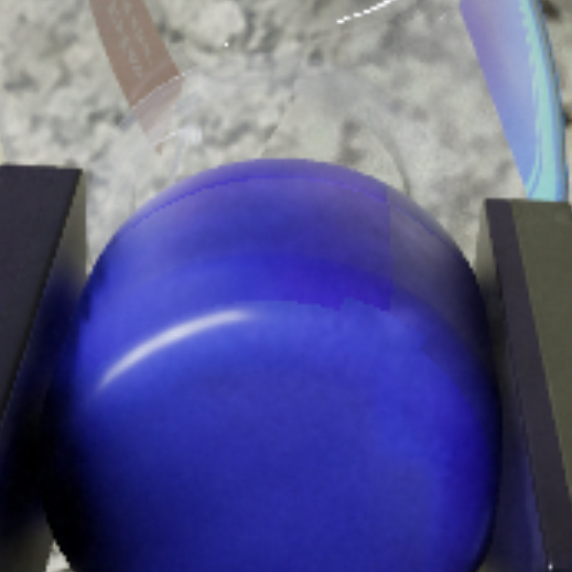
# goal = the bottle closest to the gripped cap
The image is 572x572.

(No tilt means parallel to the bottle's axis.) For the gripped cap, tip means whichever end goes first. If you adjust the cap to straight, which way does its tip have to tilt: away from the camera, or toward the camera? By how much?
Away from the camera, 2.2 degrees
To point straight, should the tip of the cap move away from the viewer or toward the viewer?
away
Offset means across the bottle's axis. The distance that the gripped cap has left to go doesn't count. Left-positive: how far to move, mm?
1.9 mm
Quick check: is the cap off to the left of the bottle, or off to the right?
It's off to the right.
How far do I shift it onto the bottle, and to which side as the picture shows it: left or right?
1.9 mm to the left
